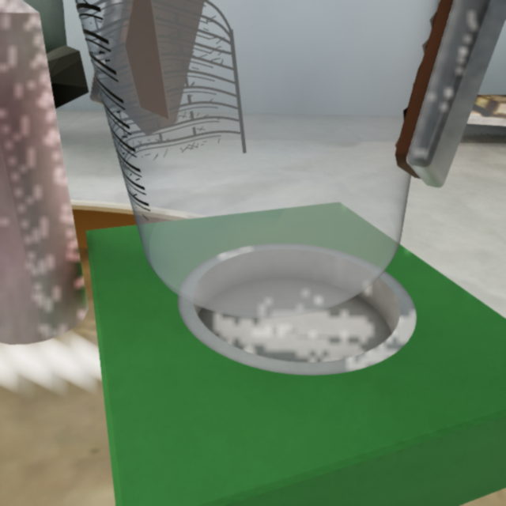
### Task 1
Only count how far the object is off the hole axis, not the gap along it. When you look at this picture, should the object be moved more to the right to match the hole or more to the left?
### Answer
right
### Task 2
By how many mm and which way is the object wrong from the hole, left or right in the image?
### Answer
8.5 mm left
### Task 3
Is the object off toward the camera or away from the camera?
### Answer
toward the camera
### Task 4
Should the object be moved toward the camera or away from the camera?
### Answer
away from the camera
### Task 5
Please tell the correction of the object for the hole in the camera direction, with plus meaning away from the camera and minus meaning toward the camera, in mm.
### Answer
+18.8 mm
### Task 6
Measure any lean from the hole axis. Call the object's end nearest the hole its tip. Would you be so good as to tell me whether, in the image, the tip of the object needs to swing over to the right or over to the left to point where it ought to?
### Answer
It needs to swing 4° over to the left.
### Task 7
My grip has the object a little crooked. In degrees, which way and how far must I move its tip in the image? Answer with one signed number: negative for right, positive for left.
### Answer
4°
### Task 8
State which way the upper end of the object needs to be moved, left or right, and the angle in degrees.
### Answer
Right, 4 degrees
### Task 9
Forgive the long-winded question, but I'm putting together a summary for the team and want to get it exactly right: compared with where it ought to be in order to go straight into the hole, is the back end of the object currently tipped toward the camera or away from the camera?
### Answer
Toward
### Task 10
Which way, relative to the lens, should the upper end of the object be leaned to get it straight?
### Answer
Away from the lens
